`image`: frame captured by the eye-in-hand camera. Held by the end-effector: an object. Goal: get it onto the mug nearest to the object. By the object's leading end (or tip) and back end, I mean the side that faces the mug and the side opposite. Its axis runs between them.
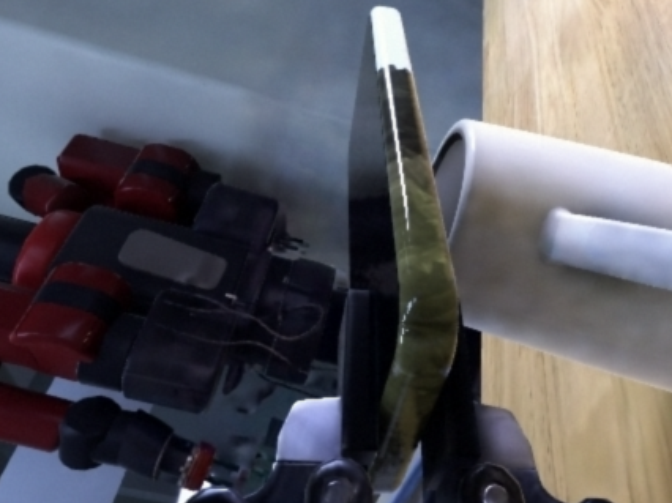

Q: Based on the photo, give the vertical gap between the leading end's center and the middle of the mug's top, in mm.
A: 15

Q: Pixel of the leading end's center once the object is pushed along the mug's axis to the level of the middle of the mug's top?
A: [445, 213]

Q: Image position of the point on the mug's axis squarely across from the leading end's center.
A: [393, 200]

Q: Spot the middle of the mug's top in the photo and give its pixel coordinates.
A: [433, 211]

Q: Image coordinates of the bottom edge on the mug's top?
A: [407, 305]

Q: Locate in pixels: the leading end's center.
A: [401, 201]

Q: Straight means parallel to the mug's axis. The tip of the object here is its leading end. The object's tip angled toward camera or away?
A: away

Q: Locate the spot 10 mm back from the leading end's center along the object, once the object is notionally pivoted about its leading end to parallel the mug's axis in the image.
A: [371, 193]

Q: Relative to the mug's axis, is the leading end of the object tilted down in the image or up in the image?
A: up

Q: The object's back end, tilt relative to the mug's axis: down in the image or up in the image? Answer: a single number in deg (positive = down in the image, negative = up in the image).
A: 11

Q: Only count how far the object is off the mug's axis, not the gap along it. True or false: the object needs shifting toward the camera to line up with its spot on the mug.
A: False

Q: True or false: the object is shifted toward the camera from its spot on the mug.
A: True

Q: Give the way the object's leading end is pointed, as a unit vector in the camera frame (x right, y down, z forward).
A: [0.98, 0.09, 0.18]
